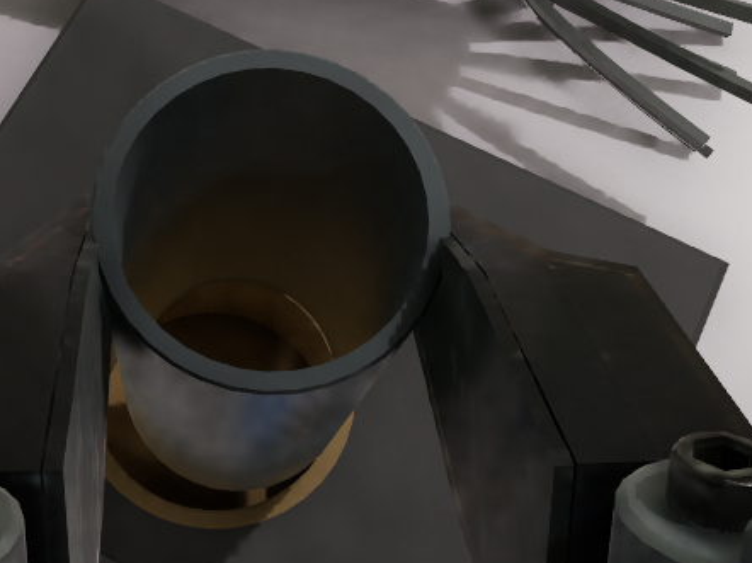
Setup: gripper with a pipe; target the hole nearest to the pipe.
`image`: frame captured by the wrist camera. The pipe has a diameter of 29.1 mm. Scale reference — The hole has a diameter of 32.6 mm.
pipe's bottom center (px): [236, 377]
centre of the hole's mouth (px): [215, 388]
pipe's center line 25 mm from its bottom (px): [245, 337]
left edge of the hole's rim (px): [93, 376]
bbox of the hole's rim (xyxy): [92, 273, 337, 510]
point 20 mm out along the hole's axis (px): [218, 339]
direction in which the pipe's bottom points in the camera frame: [-0.02, 0.29, 0.96]
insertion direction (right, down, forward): [-0.02, 0.41, 0.91]
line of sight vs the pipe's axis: 10°
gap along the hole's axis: 6.2 mm
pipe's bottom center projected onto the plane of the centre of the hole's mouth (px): [234, 390]
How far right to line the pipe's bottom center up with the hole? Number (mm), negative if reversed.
-2.7
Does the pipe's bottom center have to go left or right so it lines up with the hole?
left
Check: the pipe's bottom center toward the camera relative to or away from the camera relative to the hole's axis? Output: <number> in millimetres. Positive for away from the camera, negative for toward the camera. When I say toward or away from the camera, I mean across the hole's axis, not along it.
-0.1
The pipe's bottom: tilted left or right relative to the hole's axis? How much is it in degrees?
1° left
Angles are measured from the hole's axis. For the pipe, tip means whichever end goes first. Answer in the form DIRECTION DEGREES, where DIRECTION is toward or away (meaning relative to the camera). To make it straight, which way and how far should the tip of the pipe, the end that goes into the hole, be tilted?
toward 7
